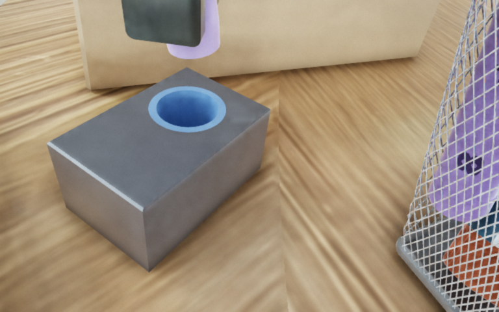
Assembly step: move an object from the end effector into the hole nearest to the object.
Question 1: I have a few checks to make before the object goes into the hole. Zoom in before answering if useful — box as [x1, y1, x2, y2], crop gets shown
[140, 0, 280, 140]
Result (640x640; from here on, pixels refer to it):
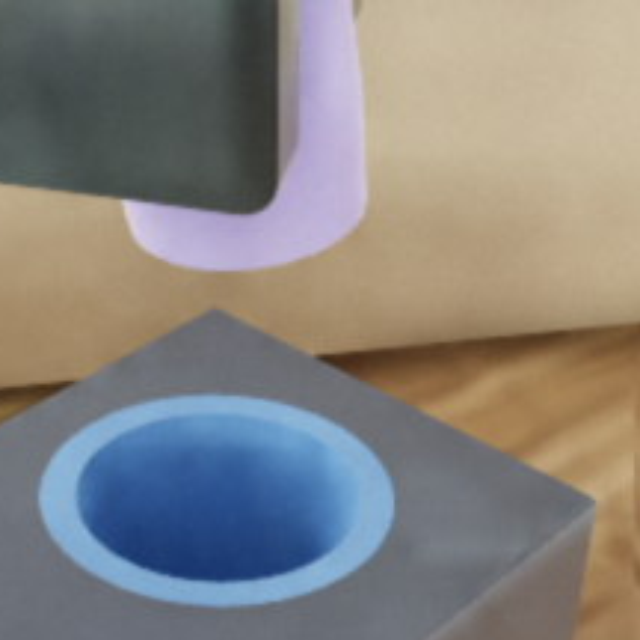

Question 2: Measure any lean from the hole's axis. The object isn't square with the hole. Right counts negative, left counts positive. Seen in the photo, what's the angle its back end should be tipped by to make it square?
-9°

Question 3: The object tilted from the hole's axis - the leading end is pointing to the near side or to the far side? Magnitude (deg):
1° to the near side
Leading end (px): [249, 214]
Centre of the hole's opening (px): [219, 493]
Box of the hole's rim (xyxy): [75, 413, 359, 582]
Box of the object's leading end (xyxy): [130, 160, 368, 274]
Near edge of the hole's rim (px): [217, 582]
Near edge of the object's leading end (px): [248, 273]
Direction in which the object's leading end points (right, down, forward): [0.05, 0.74, 0.67]
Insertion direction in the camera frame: [-0.11, 0.73, 0.67]
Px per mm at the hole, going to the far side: 7.6
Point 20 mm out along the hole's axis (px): [220, 266]
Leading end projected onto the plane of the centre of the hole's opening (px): [244, 496]
